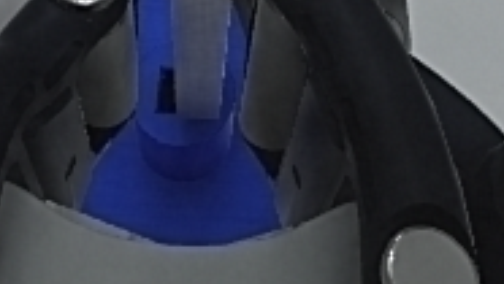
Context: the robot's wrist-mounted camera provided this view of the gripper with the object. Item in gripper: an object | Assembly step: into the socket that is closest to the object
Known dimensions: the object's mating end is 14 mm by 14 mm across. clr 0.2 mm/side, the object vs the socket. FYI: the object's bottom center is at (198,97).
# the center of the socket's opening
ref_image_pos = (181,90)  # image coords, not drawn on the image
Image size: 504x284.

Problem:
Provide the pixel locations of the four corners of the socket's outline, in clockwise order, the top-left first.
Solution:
(161,67), (205,70), (203,114), (157,112)
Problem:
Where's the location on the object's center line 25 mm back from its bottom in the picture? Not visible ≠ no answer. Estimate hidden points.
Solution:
(199,69)
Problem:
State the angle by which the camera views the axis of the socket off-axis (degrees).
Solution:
21.1
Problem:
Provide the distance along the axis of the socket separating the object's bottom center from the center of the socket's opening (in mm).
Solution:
1
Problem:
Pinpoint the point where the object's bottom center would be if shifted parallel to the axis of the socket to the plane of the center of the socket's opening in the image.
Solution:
(198,98)
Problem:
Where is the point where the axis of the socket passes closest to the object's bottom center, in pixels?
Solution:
(181,89)
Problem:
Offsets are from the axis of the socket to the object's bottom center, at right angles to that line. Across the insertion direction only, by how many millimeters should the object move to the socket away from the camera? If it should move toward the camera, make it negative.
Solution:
+3 mm
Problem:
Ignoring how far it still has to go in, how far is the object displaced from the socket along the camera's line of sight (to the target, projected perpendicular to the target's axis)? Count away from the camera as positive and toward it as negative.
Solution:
-3 mm
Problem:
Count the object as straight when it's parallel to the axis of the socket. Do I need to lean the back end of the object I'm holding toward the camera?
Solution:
No.
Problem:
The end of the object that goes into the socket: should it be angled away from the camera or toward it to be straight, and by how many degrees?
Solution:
Toward the camera, 1.8°
